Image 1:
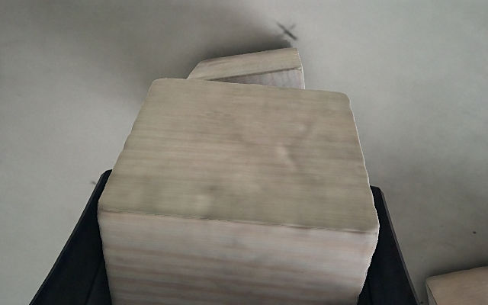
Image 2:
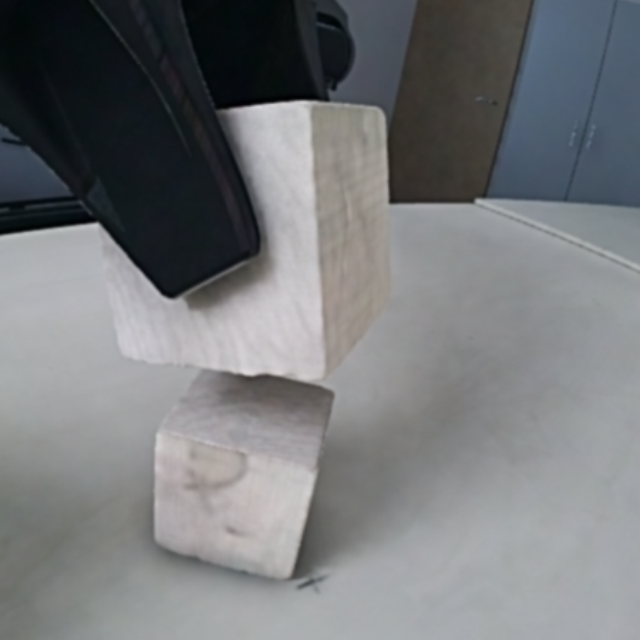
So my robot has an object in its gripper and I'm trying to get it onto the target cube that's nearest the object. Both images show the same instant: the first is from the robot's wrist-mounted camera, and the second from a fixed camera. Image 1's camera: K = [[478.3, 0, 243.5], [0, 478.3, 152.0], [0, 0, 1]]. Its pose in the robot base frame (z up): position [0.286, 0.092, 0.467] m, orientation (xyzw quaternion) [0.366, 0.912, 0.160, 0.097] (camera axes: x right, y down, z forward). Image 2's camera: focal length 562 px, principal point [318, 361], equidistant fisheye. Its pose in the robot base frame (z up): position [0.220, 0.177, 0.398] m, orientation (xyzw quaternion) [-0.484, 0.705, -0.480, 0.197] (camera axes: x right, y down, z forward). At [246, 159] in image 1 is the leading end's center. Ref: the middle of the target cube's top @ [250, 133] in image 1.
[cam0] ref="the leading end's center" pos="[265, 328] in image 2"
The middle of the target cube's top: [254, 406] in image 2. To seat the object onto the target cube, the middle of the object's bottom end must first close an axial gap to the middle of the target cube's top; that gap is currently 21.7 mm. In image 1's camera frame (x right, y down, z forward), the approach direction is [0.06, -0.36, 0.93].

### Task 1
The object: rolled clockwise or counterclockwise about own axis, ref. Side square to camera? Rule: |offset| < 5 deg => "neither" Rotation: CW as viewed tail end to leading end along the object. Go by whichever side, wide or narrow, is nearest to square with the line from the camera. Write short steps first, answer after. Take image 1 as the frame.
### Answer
Across its leading end, its midline runs from [158, 151] to [333, 166]
Square to the camera, that would run from [158, 150] to [333, 168]
So it's rolled about 1° counterclockwise
=> neither
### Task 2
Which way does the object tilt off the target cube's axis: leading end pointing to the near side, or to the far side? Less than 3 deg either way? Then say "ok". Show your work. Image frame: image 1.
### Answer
If it were straight, the object would be seen about 22° from end-on
It's seen about 37° from end-on
Its tail end leans 37 - 22 = 15° to the far side, so its leading end points to the near side
=> Near side
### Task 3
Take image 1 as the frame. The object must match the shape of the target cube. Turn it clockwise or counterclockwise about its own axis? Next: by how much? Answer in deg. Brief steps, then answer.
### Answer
Across its leading end, its midline runs from [158, 151] to [333, 166]
Matched to the target cube, that would run from [162, 167] to [334, 150]
So it's rolled about 13° clockwise
=> Counterclockwise, 13 deg
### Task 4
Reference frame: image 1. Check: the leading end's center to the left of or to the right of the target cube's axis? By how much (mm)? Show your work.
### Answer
Leading end at [246, 159], target cube at [250, 133]
Gap along the axis ≈ 21.7 mm
Pushed straight on, it lands at [249, 134]
Its miss has a component of 0.4 px left
Scale that way ≈ 3.08 px/mm
Offset = 0.4 / 3.08 = 0.1 mm
=> Left, 0.1 mm
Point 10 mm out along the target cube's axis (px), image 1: [248, 143]
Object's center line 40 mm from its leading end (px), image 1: [234, 271]
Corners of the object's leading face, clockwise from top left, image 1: [154, 75], [349, 91], [320, 227], [162, 213]
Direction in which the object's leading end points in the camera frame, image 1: [0.06, -0.59, 0.80]
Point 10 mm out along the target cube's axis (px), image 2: [259, 372]
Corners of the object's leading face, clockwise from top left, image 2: [119, 361], [228, 294], [392, 302], [327, 384]
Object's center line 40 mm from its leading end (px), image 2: [249, 156]
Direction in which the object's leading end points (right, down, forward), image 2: [0.06, 0.92, 0.39]
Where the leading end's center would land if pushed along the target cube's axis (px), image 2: [253, 405]
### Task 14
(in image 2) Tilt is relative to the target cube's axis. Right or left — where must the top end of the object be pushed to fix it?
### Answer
It must be pushed to the right.
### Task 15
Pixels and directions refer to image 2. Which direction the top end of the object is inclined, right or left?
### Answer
It is inclined to the left.
